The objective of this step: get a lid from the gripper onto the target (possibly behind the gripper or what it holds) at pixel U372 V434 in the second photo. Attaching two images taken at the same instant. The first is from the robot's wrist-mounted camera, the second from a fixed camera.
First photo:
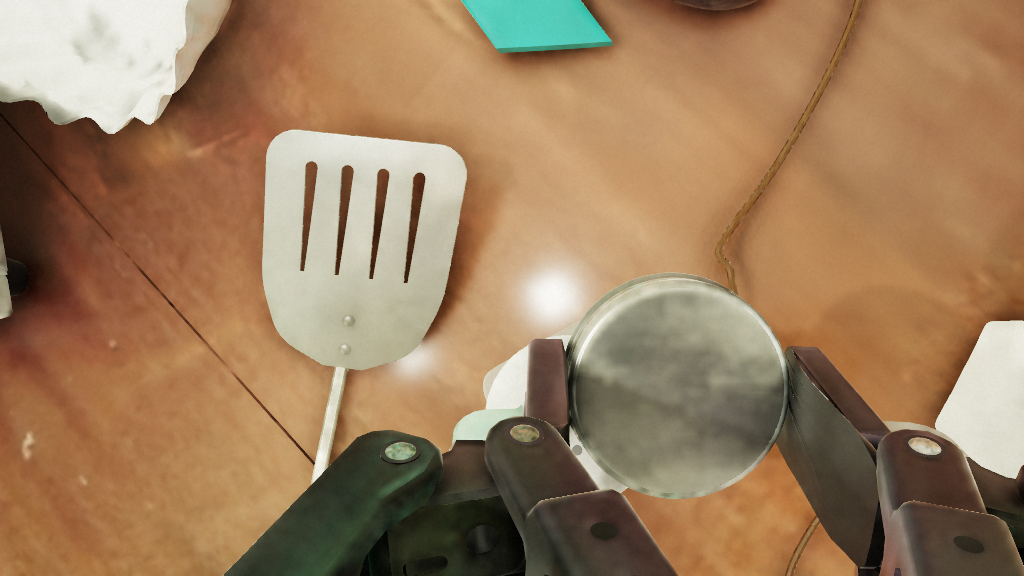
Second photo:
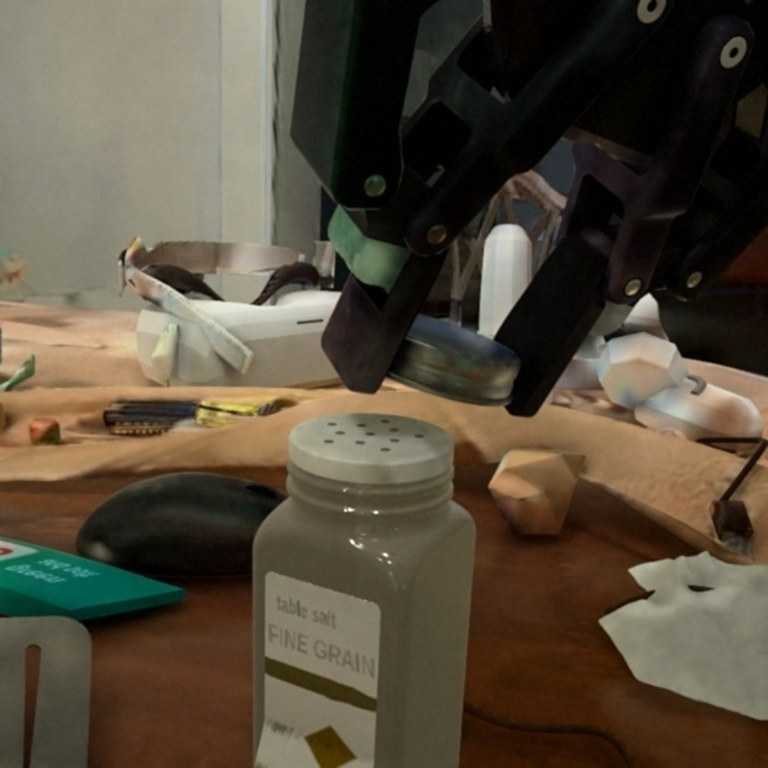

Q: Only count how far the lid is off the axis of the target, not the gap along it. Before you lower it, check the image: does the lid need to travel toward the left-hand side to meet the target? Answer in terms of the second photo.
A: Yes
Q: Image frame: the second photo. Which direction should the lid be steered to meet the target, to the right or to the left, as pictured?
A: It should be steered to the left.
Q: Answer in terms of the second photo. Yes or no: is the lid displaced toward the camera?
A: No
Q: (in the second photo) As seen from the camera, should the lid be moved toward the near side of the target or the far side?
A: near
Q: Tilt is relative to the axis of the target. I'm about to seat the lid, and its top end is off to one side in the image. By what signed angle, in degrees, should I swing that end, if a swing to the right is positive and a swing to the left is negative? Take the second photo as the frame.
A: -15°
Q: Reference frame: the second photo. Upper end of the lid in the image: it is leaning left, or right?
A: right
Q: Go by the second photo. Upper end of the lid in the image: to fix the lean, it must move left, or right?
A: left
